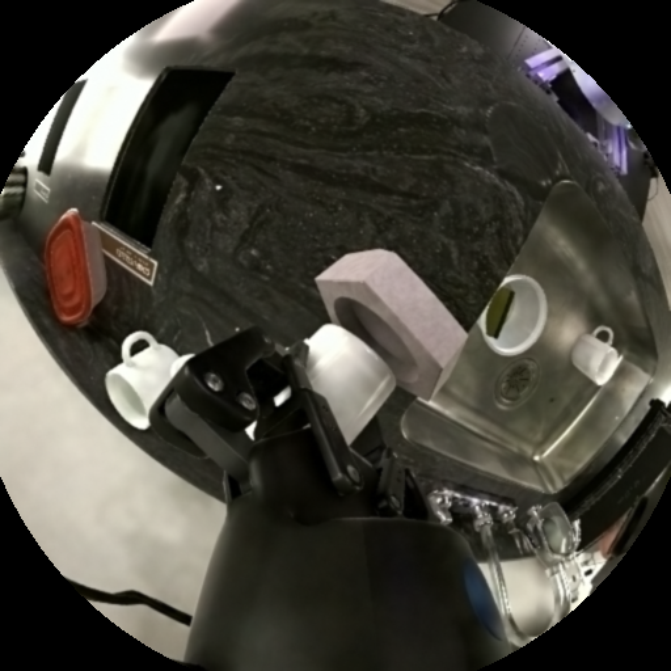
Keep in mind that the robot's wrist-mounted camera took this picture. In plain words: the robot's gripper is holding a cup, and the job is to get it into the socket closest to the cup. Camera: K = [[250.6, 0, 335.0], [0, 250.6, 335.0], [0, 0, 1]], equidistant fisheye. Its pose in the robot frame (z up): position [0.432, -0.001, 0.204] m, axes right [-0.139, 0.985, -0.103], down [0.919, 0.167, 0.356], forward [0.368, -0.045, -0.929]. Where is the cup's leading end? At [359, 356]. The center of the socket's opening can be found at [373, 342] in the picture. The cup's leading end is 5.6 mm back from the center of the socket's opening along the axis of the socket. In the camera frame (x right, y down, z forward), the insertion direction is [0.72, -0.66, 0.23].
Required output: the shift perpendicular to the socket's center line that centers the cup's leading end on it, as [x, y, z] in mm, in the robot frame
[-15.9, 2.2, 21.3]
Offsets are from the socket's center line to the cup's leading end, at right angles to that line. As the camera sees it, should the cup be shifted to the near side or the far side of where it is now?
the near side
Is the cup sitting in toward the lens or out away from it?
out
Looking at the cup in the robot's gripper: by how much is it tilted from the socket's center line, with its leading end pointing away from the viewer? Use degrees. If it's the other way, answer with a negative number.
1
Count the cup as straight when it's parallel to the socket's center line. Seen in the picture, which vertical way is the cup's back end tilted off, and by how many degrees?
Down, 5°
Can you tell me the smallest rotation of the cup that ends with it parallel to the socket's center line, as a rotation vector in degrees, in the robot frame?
[3, 1, -3]
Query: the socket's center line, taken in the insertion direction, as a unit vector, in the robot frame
[-0.62, 0.59, -0.52]
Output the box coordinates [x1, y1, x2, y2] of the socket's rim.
[333, 297, 418, 382]
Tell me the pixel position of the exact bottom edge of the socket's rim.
[412, 382]
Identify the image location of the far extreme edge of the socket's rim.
[362, 352]
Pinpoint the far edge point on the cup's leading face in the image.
[352, 363]
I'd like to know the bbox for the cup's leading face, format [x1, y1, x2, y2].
[325, 322, 397, 386]
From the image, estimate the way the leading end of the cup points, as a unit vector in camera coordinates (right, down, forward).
[0.66, -0.71, 0.26]
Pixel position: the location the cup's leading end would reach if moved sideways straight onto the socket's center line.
[367, 348]
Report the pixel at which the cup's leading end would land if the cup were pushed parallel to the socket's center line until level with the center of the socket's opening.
[365, 350]
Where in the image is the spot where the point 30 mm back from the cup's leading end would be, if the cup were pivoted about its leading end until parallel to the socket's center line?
[328, 385]
